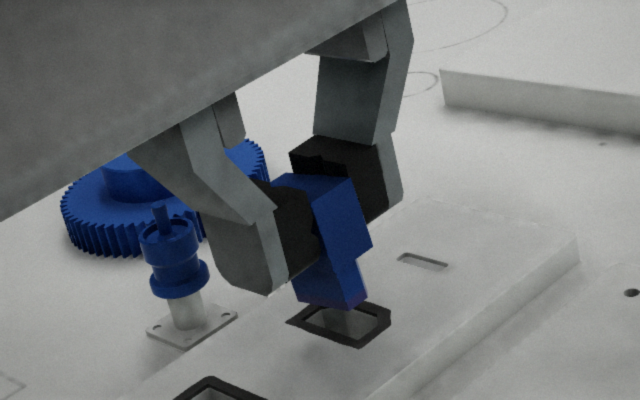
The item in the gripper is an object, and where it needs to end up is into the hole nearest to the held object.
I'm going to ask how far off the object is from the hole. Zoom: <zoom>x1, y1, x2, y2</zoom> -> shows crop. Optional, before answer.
<zoom>270, 120, 550, 400</zoom>
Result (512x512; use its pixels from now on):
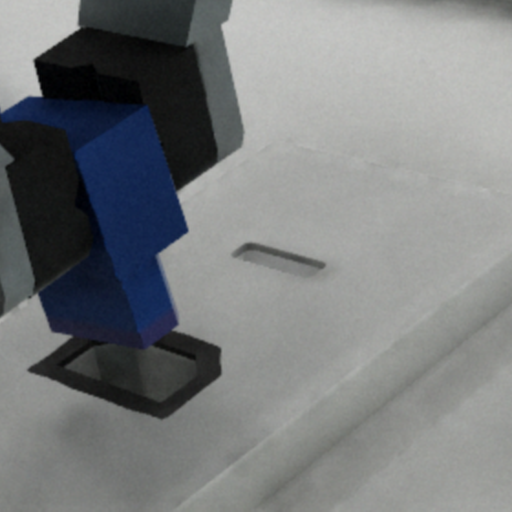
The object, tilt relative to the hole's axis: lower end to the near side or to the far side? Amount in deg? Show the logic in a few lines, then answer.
If it were straight, the object would be seen about 61° from end-on
It's seen about 66° from end-on
Its tail end leans 66 - 61 = 5° to the far side, so its lower end points to the near side
So: Near side, 5°
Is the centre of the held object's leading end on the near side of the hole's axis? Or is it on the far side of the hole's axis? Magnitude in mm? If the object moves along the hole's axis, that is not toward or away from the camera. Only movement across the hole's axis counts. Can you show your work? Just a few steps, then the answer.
Lower end at (119, 324), hole at (135, 363)
Gap along the axis ≈ 9.4 mm
Pushed straight in, it lands at (135, 390)
Its miss has a component of 26.0 px to the near side
Scale that way ≈ 4.23 px/mm
Offset = 26.0 / 4.23 = 6.1 mm
So: Near side, 6.1 mm
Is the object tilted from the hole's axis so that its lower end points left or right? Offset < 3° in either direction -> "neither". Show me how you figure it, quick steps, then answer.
Lower end at (119, 324)
20 mm back along its center line: (68, 175)
If it were straight, that would be at (84, 176)
The difference has a component of 15.8 px left
At about 8.66 px/mm, that's 15.8 / 8.66 = 1.8 mm
Its tail end leans asin(1.8 / 20) = 5° that way, so its lower end points right
So: Right
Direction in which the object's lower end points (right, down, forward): [0.30, 0.89, 0.34]
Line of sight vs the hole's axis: 59°
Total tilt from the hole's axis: 7°
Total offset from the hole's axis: 6.2 mm
